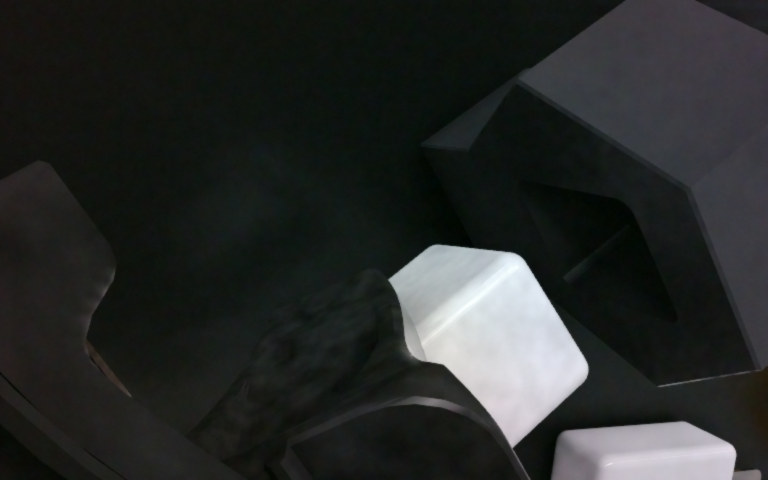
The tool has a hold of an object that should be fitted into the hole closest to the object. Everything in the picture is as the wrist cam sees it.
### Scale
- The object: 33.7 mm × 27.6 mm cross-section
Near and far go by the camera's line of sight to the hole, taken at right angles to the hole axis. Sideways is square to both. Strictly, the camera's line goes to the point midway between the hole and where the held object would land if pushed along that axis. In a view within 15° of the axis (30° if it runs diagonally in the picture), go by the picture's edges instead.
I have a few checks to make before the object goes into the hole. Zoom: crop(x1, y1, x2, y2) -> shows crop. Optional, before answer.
crop(320, 10, 760, 450)
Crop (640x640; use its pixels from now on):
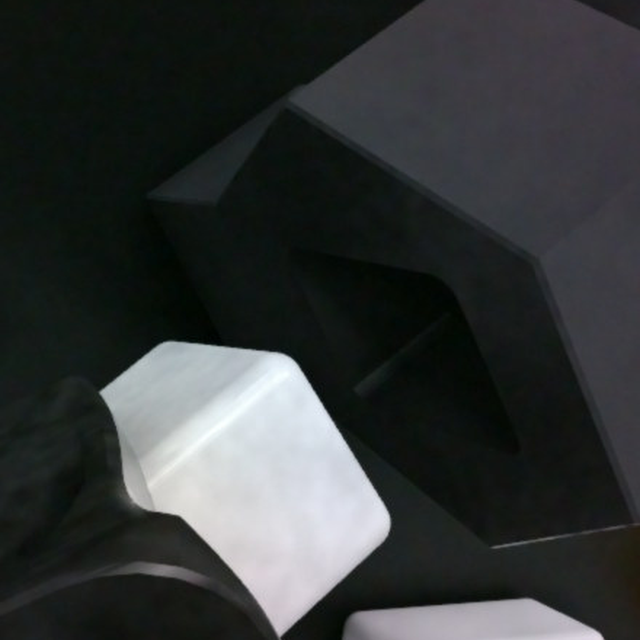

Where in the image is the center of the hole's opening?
[397, 346]

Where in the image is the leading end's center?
[279, 422]

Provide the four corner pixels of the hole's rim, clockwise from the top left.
[281, 244], [448, 277], [527, 461], [357, 399]

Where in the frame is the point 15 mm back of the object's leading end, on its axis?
[193, 496]

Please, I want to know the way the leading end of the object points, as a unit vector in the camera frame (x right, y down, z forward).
[0.76, -0.59, 0.28]

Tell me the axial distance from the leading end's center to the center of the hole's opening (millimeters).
22.2 mm

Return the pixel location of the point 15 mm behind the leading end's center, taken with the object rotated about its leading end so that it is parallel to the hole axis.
[190, 494]

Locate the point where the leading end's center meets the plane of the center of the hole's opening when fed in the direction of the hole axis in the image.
[401, 323]

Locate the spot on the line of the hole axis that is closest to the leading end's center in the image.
[278, 444]

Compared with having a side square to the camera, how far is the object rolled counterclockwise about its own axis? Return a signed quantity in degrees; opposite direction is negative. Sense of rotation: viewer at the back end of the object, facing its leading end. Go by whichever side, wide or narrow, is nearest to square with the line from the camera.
-24

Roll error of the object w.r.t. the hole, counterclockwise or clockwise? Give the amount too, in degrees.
counterclockwise, 9°

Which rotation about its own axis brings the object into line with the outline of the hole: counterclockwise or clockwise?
clockwise

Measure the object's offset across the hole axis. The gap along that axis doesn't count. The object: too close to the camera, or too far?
Too close

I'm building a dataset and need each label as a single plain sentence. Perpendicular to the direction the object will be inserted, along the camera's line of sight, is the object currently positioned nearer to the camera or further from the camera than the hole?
It is positioned nearer to the camera.

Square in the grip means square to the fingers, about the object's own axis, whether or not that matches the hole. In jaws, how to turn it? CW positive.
+8°
